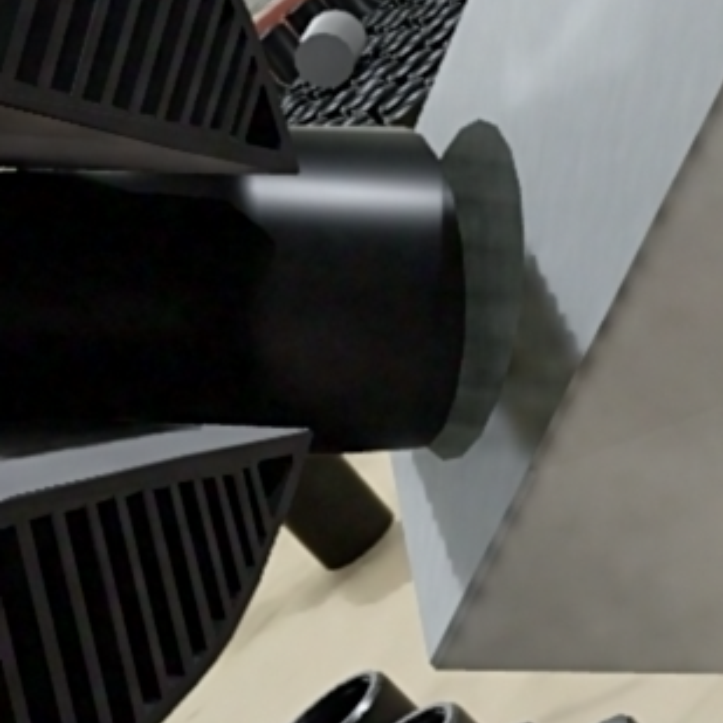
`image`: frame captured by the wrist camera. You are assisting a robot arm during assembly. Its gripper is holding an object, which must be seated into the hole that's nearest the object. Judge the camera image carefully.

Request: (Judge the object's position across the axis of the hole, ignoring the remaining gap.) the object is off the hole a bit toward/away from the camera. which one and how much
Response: away, 5.6 mm
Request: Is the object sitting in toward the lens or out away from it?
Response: out
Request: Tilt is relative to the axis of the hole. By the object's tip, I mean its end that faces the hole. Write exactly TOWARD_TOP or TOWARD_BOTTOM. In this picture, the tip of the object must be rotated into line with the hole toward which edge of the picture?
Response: TOWARD_BOTTOM
